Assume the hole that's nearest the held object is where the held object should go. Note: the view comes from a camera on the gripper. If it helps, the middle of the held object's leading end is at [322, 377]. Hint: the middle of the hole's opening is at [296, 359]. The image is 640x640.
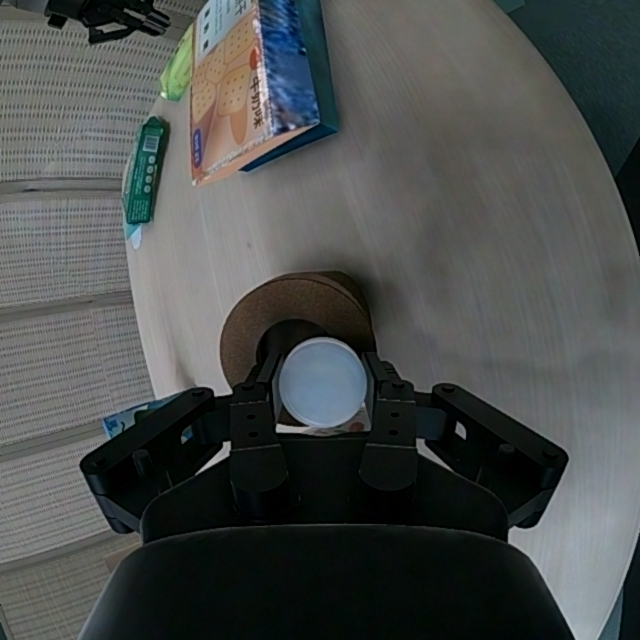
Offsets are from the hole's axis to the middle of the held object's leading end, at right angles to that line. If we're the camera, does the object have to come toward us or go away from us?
toward us

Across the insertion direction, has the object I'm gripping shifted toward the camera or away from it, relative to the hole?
It has shifted away from the camera.

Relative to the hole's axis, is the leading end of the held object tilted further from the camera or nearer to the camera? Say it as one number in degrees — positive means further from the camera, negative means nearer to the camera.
11.7

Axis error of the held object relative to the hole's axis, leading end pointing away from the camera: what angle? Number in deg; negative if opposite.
11.7

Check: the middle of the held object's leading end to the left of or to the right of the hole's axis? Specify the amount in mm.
15 mm right

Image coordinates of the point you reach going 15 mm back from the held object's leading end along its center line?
[323, 384]

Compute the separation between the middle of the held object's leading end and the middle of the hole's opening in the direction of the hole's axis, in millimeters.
9

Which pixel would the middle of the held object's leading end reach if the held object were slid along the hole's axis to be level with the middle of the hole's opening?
[322, 371]

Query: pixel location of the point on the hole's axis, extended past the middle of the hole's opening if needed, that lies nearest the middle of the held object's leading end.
[294, 365]
